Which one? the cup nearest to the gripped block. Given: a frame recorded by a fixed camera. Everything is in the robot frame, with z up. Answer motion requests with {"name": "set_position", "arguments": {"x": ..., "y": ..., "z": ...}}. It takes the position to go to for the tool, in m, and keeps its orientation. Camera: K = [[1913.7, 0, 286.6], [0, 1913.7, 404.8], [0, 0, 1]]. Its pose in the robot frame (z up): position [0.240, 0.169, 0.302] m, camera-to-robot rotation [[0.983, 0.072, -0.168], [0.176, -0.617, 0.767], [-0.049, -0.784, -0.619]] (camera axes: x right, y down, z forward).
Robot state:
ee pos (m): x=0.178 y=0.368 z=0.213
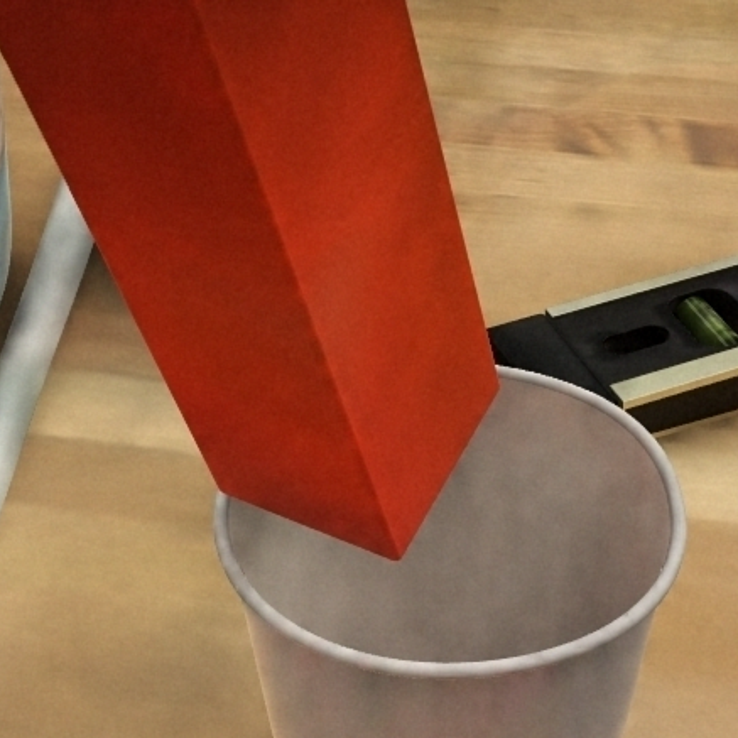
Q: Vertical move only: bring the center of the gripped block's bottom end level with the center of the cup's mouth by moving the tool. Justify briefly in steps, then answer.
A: Now at x=0.178 y=0.368 z=0.213
Move by x=0.000 y=0.000 z=-0.008
x: 0.178 + 0.000 = 0.178
y: 0.368 + 0.000 = 0.368
z: 0.213 - 0.008 = 0.205
Final answer: {"name": "set_position", "arguments": {"x": 0.178, "y": 0.368, "z": 0.205}}
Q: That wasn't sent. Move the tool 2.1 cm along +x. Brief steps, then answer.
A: Now at x=0.178 y=0.368 z=0.213
Move by x=0.021 y=0.000 z=0.000
x: 0.178 + 0.021 = 0.199
y: 0.368 + 0.000 = 0.368
z: 0.213 + 0.000 = 0.213
Final answer: {"name": "set_position", "arguments": {"x": 0.199, "y": 0.368, "z": 0.213}}
